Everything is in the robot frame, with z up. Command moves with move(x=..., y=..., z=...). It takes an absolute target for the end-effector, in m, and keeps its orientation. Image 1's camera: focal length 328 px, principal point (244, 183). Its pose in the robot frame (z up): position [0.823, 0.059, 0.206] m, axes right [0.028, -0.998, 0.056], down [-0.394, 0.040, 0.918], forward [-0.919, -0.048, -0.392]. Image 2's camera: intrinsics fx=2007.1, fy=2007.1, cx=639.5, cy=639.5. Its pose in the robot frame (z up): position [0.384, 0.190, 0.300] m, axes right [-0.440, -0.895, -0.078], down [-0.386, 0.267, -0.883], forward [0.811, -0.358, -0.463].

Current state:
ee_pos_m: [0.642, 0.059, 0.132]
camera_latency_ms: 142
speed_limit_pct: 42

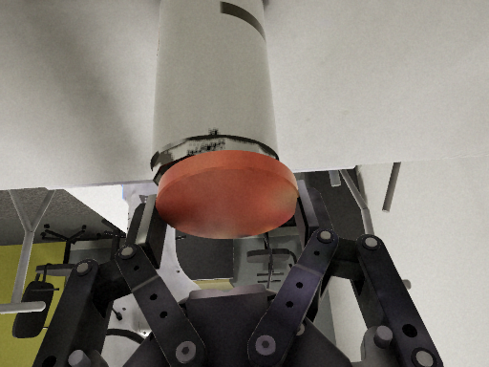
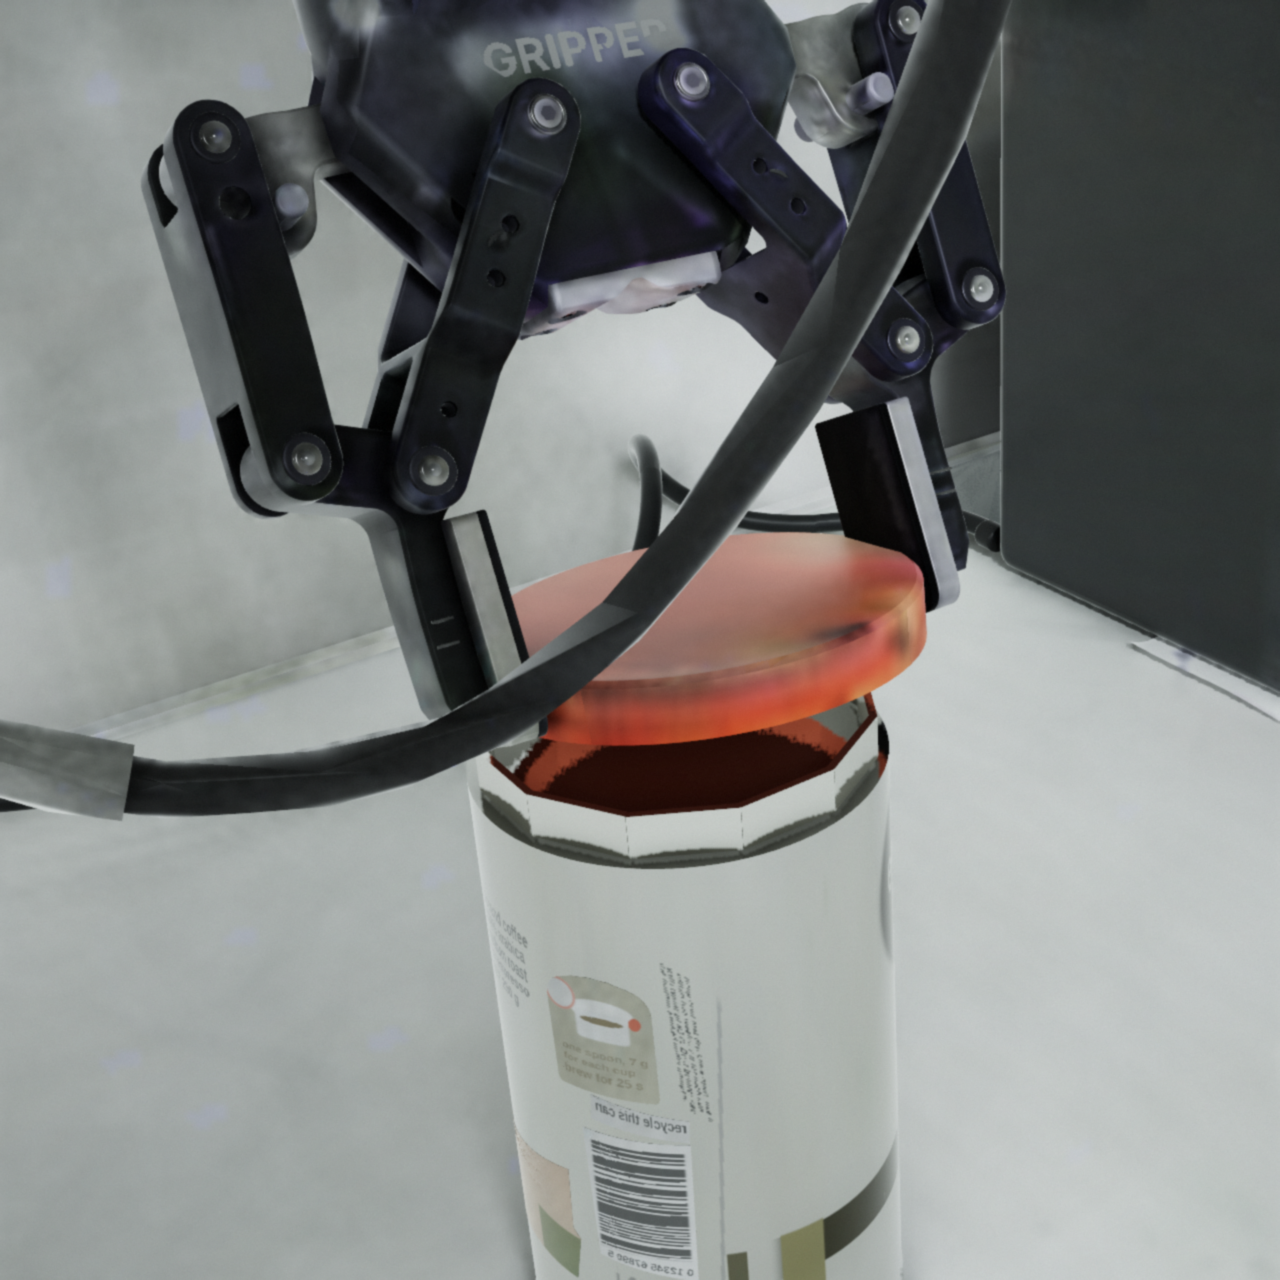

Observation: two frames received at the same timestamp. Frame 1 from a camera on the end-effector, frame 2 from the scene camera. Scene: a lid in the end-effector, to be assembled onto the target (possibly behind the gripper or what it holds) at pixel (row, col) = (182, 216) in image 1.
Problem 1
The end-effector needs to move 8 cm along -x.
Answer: move(x=0.562, y=0.059, z=0.132)
